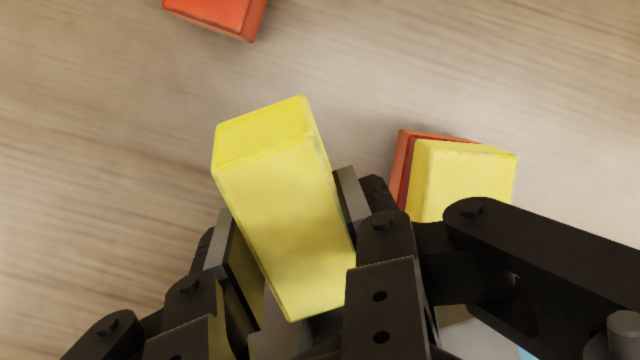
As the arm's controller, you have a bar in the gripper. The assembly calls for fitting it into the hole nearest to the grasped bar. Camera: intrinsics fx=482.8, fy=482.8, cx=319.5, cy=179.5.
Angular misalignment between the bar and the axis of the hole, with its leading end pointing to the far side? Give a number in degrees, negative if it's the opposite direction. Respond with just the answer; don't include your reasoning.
+22
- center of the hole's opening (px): (343, 320)
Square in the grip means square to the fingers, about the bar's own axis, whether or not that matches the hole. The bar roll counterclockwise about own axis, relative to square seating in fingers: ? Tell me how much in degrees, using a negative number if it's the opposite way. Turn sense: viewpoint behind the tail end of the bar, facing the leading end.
+1
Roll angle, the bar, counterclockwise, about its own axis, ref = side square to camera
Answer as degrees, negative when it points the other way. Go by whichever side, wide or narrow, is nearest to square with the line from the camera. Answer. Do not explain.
-8
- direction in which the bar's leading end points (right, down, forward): [0.30, 0.80, 0.52]
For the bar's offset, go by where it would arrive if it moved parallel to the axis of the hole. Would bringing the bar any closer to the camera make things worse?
No
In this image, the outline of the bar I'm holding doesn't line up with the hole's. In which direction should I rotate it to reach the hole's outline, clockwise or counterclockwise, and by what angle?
Clockwise, 2°.
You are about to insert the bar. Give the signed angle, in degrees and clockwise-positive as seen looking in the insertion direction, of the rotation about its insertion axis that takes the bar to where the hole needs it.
+2°
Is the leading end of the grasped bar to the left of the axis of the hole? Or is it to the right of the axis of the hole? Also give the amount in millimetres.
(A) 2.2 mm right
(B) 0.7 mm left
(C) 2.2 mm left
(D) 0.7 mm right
B
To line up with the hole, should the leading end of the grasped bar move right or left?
right
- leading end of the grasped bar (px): (325, 280)
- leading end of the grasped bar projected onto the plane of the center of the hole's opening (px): (336, 309)
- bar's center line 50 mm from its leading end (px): (274, 161)
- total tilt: 22°
